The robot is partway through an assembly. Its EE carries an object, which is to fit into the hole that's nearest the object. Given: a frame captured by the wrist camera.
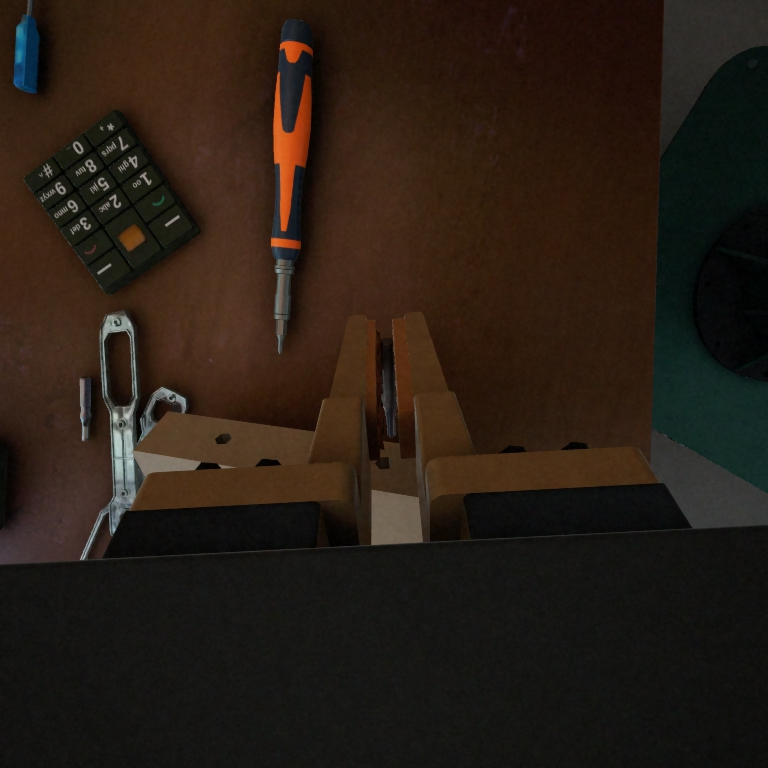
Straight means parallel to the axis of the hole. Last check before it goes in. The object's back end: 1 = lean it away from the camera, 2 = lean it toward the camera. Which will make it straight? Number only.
2

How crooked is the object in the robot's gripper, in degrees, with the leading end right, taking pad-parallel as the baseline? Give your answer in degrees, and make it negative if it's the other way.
-0.9

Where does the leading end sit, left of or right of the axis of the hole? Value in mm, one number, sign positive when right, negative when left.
2.7

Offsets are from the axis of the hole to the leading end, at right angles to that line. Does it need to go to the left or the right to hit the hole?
left

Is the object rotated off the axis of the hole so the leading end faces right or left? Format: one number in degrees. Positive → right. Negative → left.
-1.4

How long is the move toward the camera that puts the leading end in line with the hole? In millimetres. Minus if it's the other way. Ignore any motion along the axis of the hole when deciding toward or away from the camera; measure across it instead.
-10.1

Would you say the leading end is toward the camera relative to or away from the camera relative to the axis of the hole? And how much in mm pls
toward, 10.1 mm
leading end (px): [391, 435]
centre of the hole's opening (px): [384, 463]
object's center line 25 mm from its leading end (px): [387, 351]
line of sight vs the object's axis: 54.2 deg
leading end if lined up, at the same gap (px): [379, 411]
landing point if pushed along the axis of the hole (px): [395, 487]
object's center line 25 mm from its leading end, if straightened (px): [386, 359]
